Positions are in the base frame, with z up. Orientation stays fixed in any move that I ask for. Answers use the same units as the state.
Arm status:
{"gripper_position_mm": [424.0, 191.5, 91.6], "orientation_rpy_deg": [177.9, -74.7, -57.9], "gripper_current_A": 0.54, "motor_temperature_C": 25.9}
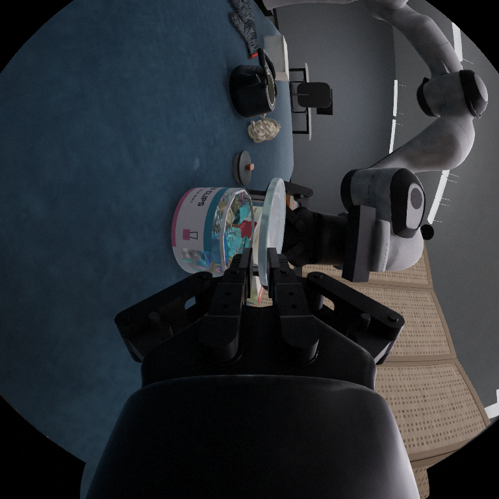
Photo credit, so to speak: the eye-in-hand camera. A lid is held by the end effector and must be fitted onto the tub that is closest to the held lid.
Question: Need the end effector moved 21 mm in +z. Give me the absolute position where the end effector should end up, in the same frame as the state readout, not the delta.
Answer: [424.0, 191.5, 112.6]
